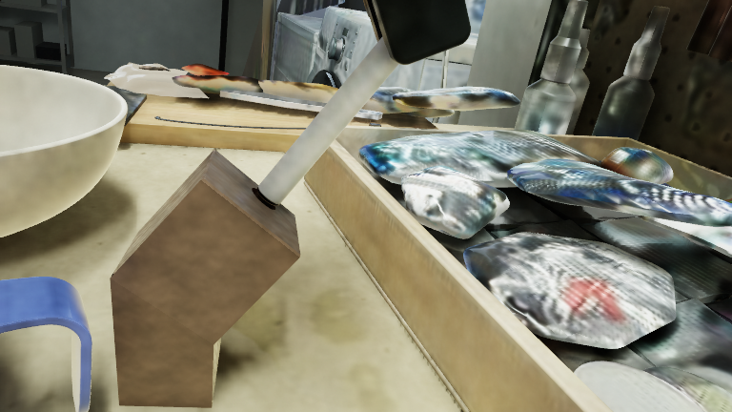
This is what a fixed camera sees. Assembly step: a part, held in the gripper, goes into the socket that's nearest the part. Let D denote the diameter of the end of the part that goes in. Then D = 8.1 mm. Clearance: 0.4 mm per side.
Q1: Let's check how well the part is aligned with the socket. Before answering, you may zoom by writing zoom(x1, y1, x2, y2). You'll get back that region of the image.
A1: zoom(220, 130, 340, 250)
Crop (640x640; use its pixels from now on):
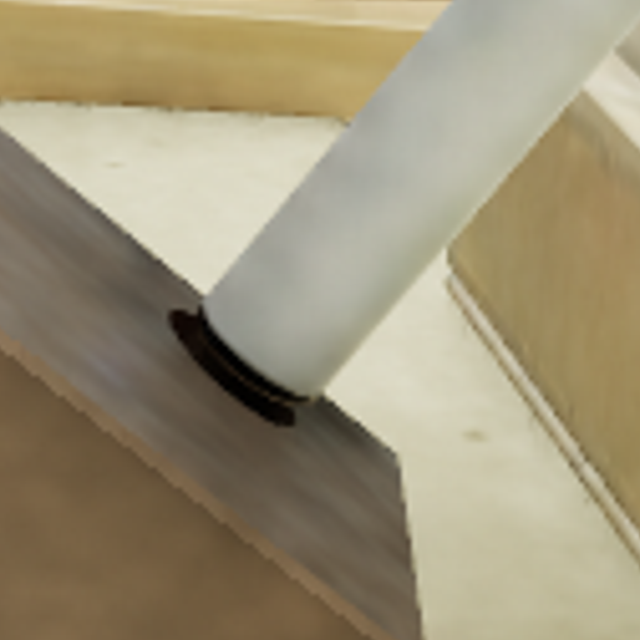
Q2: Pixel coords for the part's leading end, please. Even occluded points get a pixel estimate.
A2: (249,362)
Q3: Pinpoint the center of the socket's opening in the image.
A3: (233,368)
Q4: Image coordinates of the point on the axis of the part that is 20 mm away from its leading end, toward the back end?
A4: (483,83)
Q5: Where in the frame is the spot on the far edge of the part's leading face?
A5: (264,346)
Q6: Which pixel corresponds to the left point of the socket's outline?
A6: (170,310)
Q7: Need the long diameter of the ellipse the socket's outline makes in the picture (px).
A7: 168 px
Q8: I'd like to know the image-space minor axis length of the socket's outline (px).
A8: 43 px
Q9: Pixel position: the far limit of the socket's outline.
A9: (247,353)
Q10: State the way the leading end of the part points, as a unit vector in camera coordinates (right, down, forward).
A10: [-0.65, 0.73, 0.18]
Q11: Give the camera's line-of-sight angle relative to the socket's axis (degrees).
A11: 75 degrees
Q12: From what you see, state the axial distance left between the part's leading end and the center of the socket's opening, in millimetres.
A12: 1 mm
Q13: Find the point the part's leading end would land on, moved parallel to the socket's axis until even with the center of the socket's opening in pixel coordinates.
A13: (239,372)
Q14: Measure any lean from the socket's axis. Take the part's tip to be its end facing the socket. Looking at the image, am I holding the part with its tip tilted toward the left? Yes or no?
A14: No
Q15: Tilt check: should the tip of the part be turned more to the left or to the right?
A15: left
